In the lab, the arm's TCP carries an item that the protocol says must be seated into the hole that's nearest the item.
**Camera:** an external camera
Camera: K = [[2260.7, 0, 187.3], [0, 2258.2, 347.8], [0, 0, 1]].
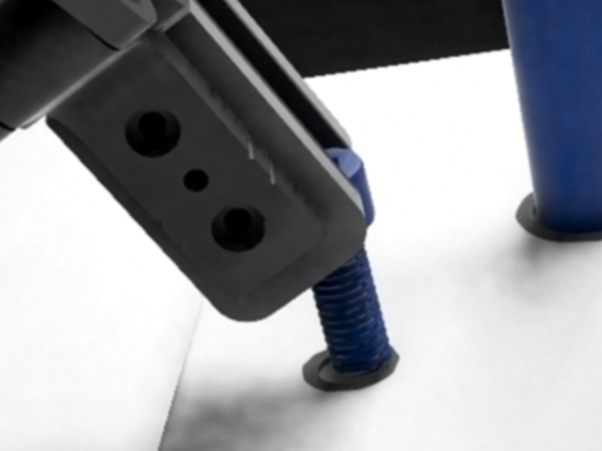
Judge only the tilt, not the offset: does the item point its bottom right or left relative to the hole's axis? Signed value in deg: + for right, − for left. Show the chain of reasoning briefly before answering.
Bottom at (362, 361)
10 mm back along its center line: (345, 296)
If it were straight, that would be at (348, 295)
The difference has a component of 3.0 px left
At about 7.74 px/mm, that's 3.0 / 7.74 = 0.4 mm
Its top leans asin(0.4 / 10) = 2° that way, so its bottom points right
Answer: 2
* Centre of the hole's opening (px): (350, 365)
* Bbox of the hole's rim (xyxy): [317, 348, 383, 383]
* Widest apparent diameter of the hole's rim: 67 px
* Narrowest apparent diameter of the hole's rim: 33 px
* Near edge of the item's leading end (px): (365, 376)
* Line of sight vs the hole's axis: 60 degrees
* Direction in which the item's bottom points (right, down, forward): [0.26, 0.85, 0.46]
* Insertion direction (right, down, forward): [0.22, 0.85, 0.48]

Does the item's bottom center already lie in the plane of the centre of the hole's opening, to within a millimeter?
Yes
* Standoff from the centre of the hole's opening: 0.5 mm
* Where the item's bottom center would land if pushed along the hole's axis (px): (363, 364)
